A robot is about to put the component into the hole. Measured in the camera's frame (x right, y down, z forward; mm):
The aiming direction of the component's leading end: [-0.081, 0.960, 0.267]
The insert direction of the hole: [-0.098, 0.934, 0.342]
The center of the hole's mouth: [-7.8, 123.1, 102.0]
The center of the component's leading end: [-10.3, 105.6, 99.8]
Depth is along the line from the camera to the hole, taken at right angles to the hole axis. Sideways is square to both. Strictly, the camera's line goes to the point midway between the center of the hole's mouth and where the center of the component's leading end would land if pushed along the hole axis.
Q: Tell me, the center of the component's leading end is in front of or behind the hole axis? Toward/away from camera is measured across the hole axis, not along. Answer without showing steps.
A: behind
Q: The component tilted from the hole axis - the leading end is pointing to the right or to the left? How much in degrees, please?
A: right, 1 deg
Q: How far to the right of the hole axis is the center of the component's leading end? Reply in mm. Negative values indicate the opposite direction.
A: -4.6
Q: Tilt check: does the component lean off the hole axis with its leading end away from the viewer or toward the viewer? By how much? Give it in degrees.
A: toward, 4 deg
